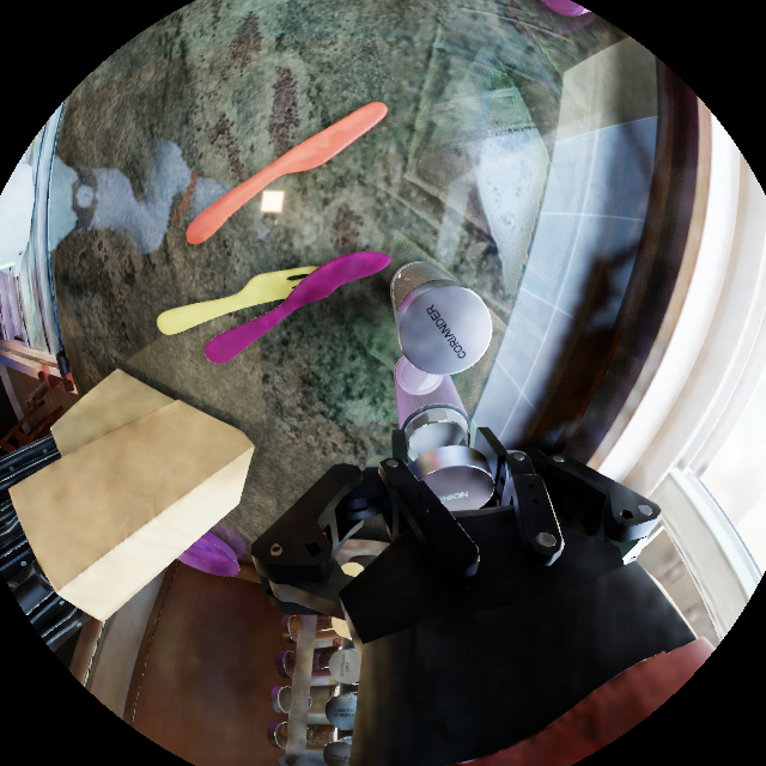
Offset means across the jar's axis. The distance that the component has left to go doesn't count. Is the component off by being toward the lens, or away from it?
Toward the lens, 2.1 mm.
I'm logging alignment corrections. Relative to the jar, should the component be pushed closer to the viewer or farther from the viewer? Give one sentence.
It should be pushed farther from the viewer.
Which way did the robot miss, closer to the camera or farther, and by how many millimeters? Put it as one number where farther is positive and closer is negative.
-2.1 mm
